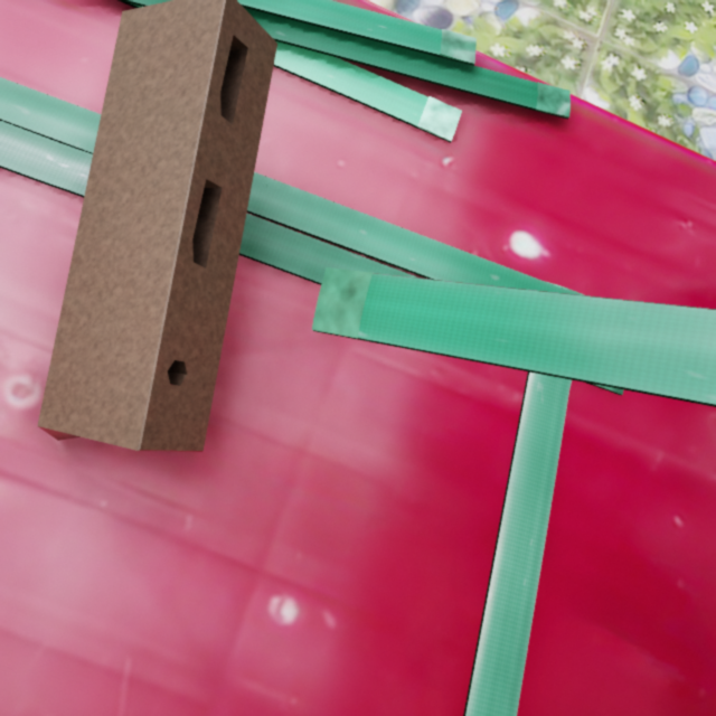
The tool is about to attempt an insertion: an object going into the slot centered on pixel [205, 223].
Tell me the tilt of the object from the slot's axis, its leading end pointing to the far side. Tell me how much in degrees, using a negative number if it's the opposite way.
9
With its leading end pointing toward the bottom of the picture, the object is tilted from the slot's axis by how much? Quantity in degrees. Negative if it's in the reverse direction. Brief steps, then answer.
Leading end at (319, 298)
50 mm back along its center line: (514, 327)
If it were straight, that would be at (528, 314)
The difference has a component of 11.0 px toward the bottom of the picture
At about 5.03 px/mm, that's 11.0 / 5.03 = 2.2 mm
Its back end leans asin(2.2 / 50) = 3° that way, so its leading end points toward the top of the picture
So: -3
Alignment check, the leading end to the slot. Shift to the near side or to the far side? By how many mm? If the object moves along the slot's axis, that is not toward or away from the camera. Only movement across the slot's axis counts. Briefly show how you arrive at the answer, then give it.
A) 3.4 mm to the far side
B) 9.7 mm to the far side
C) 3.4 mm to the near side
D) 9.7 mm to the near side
Leading end at (319, 298), slot at (205, 223)
Gap along the axis ≈ 27.3 mm
Pushed straight in, it lands at (230, 292)
Its miss has a component of 25.6 px to the far side
Scale that way ≈ 2.65 px/mm
Offset = 25.6 / 2.65 = 9.7 mm
So: D
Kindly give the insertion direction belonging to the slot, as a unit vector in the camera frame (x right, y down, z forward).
[-0.88, -0.11, 0.46]
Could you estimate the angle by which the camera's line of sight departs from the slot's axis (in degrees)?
48 deg
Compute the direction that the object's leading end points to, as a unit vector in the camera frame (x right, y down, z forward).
[-0.79, -0.17, 0.59]
